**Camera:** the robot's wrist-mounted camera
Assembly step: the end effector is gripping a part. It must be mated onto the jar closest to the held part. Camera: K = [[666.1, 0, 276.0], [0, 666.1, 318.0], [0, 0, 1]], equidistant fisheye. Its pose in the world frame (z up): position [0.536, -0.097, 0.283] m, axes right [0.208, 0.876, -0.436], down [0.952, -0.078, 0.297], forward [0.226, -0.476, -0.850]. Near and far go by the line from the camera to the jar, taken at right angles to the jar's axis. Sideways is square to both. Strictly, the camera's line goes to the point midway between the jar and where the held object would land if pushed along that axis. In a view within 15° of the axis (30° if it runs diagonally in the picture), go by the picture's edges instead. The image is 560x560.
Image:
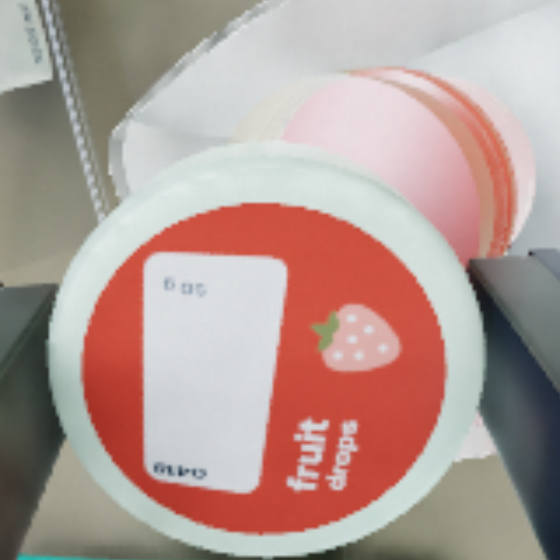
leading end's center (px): (266, 334)
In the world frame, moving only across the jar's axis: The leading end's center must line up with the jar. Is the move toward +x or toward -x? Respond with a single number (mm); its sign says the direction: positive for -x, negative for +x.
12.5
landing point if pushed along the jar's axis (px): (319, 297)
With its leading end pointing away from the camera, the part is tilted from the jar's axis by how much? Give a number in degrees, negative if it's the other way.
21.5
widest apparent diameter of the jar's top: 288 px
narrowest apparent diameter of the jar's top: 263 px
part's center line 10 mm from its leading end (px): (266, 363)
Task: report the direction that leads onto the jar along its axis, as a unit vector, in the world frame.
[0.00, 0.00, -1.00]
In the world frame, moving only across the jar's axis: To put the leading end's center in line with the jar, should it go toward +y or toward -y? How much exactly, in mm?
+y, 5.7 mm
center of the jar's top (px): (336, 220)
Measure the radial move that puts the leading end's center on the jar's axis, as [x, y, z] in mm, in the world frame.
[-12.5, 5.7, 0.0]
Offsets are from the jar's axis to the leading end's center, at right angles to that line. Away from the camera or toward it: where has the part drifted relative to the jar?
Away from it
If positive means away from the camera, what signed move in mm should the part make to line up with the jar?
-9.9 mm
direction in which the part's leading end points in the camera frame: [-0.01, -0.34, 0.94]
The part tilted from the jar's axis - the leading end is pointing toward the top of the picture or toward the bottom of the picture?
up
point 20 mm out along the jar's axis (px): (284, 245)
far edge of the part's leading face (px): (128, 435)
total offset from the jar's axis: 13.7 mm
